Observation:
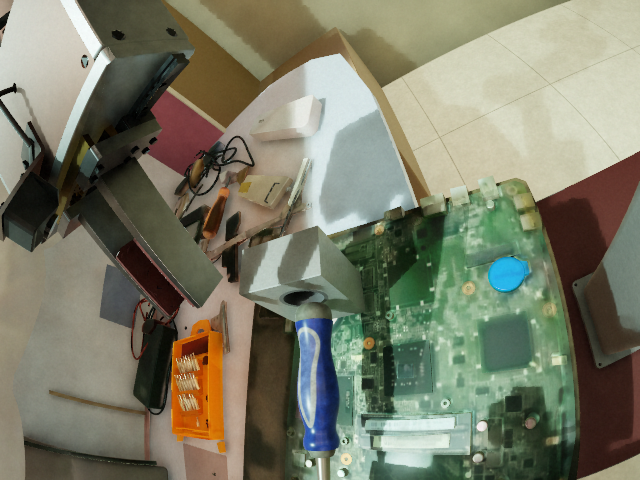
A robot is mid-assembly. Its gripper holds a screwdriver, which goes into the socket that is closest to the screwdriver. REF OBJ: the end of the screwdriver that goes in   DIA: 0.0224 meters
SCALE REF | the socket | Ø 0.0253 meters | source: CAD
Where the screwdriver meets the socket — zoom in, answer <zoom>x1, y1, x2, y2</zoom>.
<zoom>190, 210, 400, 420</zoom>
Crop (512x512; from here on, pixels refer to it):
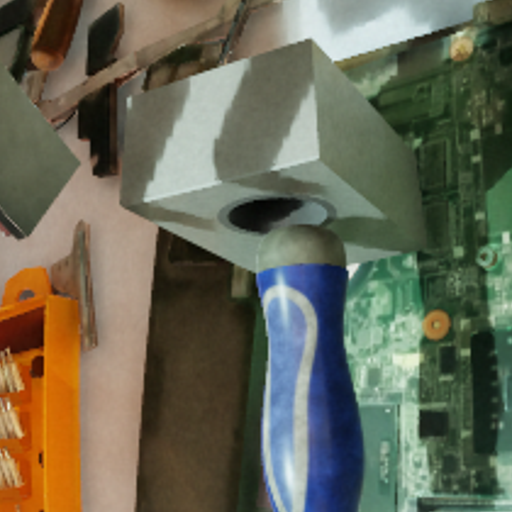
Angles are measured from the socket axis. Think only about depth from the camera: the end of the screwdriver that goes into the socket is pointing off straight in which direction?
Toward the camera
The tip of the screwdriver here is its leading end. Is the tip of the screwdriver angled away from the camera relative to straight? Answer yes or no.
no
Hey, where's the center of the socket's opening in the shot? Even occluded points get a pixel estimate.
(277, 216)
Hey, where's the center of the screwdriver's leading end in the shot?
(299, 228)
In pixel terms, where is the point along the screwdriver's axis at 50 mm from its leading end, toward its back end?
(311, 424)
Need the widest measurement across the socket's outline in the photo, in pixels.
100 px
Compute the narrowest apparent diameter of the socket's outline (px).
36 px
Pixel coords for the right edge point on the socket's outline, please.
(327, 214)
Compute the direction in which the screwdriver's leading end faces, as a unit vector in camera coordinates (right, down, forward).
[-0.06, -0.88, 0.47]
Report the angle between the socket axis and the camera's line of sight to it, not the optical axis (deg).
68.9°
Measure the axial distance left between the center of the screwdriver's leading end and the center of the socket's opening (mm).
2.5 mm
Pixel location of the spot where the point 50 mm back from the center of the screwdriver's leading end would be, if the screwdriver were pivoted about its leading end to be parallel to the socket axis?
(309, 424)
